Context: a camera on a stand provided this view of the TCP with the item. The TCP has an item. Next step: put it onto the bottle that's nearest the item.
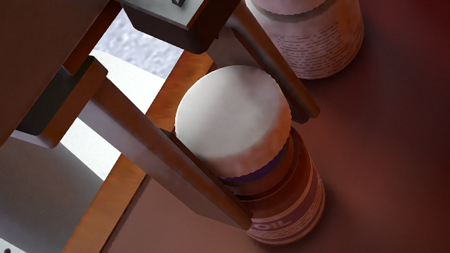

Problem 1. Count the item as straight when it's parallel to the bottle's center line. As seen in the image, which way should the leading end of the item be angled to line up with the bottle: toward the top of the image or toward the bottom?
top

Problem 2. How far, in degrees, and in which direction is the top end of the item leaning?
6.4° to the left

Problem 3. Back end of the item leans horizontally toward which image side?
Left

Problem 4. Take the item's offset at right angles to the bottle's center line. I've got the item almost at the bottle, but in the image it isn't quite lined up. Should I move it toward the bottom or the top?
bottom

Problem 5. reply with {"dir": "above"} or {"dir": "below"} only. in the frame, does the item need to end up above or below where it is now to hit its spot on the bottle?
{"dir": "below"}

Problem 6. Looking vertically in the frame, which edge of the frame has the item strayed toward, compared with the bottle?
The top edge
